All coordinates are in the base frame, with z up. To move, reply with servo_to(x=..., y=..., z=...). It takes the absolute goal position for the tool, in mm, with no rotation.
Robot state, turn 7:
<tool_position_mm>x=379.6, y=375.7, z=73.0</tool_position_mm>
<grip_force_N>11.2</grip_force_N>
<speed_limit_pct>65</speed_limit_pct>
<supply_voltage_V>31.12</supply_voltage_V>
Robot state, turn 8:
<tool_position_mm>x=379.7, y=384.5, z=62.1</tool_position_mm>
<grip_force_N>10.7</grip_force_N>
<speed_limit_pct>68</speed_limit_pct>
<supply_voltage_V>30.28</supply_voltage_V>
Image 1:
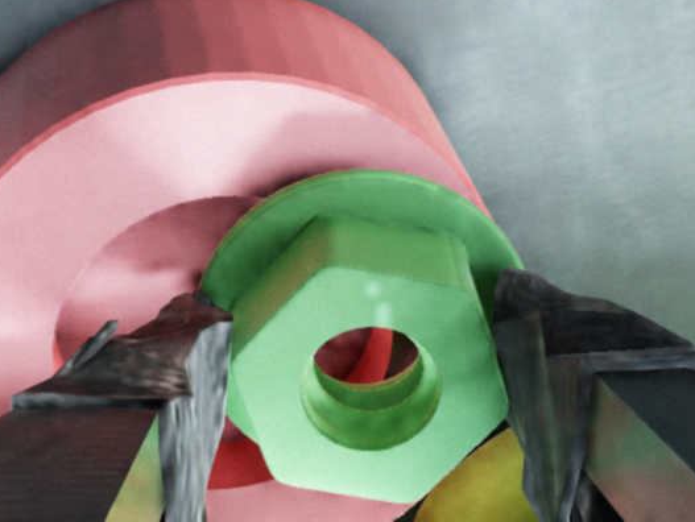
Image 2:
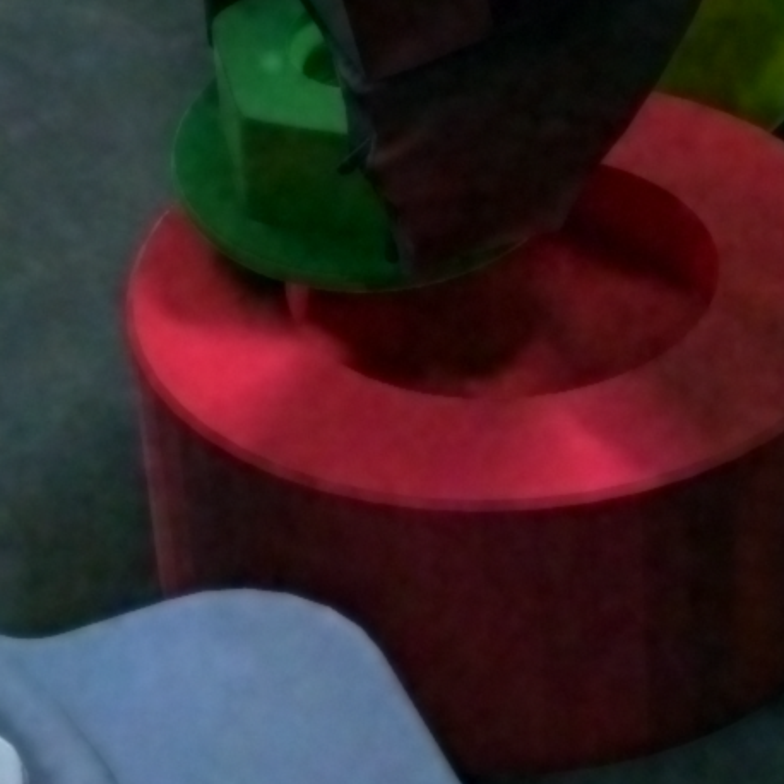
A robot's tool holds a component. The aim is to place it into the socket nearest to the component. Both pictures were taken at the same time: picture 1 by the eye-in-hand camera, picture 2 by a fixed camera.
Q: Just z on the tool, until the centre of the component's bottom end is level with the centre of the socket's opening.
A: servo_to(x=379.7, y=384.5, z=57.5)

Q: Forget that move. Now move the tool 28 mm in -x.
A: servo_to(x=351.7, y=384.5, z=62.1)
